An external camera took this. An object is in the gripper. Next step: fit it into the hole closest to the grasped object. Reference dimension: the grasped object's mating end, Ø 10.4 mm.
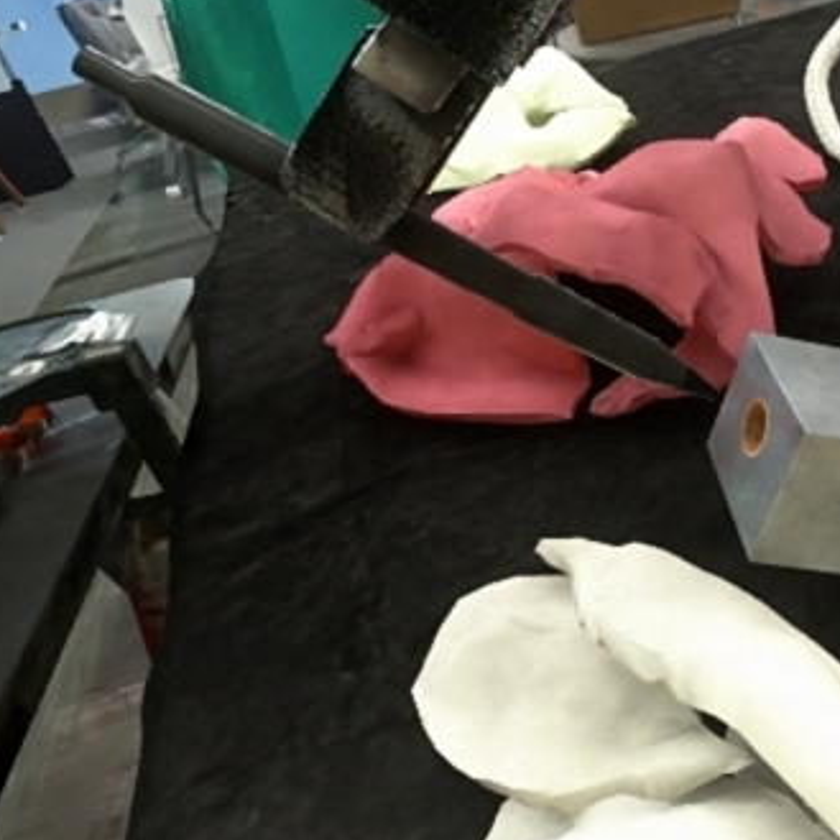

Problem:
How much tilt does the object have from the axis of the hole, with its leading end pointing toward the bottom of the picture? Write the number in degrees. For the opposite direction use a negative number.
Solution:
17
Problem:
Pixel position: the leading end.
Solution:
(718, 396)
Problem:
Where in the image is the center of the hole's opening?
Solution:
(754, 427)
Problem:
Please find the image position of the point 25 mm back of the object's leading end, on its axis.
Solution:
(624, 346)
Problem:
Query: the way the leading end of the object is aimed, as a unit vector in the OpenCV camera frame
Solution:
[0.86, 0.45, 0.24]
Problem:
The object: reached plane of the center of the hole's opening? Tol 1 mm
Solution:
No
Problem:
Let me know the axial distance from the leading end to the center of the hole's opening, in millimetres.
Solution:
8
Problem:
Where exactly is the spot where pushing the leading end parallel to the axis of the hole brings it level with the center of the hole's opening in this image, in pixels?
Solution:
(751, 402)
